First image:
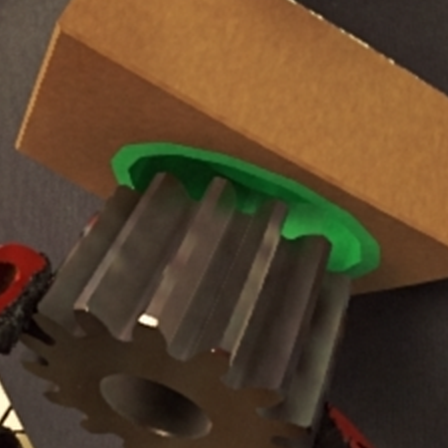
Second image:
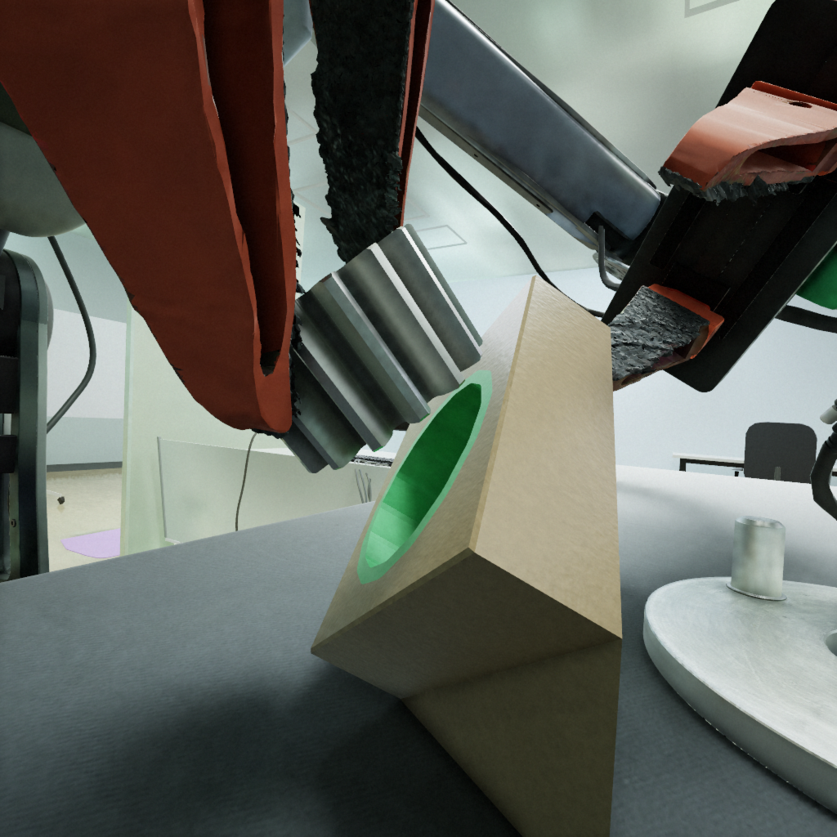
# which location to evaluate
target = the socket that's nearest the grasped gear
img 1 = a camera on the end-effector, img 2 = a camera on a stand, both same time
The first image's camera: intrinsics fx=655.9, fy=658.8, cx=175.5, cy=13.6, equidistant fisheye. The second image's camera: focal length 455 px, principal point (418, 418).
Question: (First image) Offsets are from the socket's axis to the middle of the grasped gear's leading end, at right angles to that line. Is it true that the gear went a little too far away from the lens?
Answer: No
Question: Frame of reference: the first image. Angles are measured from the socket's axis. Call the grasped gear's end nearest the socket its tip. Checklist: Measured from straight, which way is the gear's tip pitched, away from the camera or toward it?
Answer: The tip is pitched 24° away from the camera.
